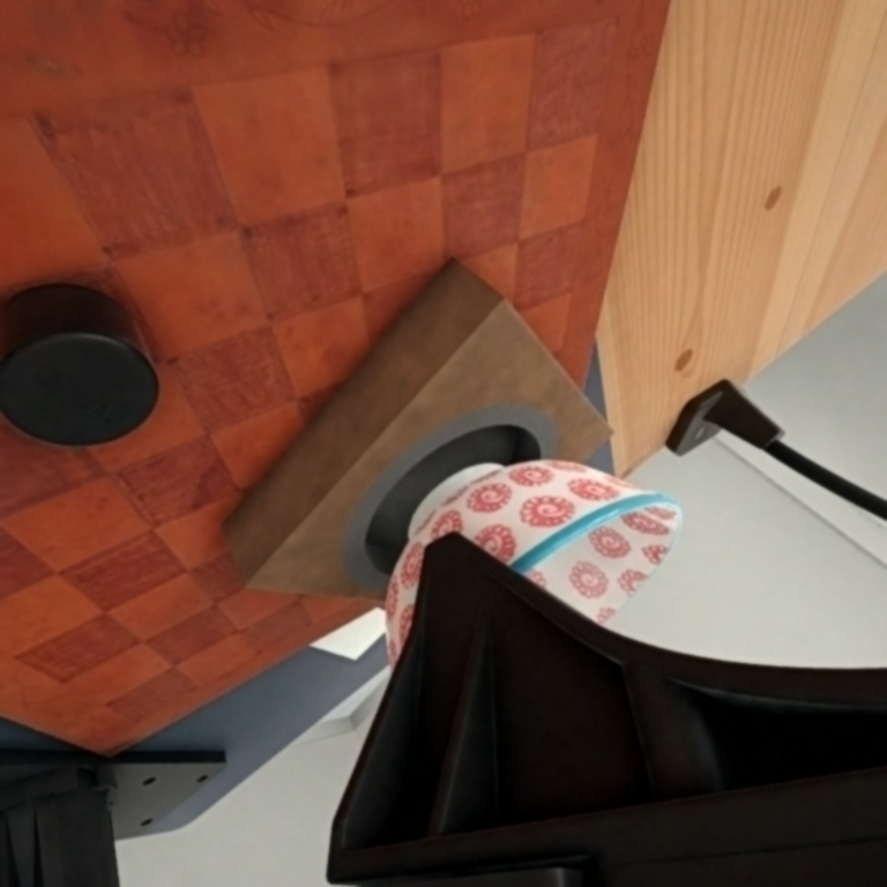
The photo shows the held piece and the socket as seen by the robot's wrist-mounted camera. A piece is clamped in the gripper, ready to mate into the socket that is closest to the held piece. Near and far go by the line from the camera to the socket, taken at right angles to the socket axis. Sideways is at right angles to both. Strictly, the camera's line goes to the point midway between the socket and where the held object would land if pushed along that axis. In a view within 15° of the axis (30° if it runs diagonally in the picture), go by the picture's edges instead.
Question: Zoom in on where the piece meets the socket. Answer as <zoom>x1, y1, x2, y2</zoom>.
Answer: <zoom>310, 320, 630, 640</zoom>
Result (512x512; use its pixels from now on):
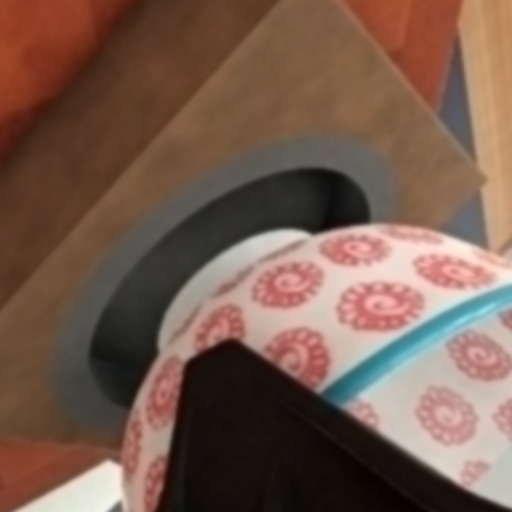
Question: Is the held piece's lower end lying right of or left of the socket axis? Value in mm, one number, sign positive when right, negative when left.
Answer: 0.2
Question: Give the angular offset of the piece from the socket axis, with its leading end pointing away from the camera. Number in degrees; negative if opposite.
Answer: 0
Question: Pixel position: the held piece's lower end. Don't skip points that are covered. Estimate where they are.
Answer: (242, 301)
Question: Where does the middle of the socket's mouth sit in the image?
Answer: (239, 298)
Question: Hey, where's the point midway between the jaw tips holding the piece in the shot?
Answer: (226, 358)
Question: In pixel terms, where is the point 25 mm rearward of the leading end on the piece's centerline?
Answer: (296, 373)
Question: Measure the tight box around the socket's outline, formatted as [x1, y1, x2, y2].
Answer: [88, 168, 370, 409]
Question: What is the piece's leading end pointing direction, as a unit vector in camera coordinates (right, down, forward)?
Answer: [-0.51, -0.63, 0.59]
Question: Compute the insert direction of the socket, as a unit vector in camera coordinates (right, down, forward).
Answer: [-0.52, -0.62, 0.59]
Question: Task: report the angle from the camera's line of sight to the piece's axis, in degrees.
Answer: 61 degrees
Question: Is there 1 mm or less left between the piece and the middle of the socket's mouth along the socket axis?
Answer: Yes
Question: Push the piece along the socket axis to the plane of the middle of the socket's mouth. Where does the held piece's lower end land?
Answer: (241, 300)
